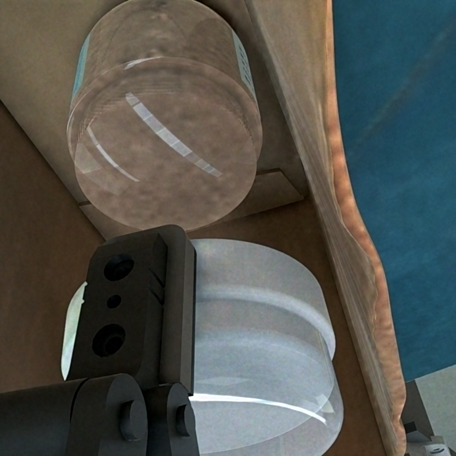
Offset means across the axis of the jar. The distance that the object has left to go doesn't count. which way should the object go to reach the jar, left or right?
left

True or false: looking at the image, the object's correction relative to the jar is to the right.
False

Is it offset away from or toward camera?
Away

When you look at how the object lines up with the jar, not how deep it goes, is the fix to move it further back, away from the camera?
No

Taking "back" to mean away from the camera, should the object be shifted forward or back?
forward
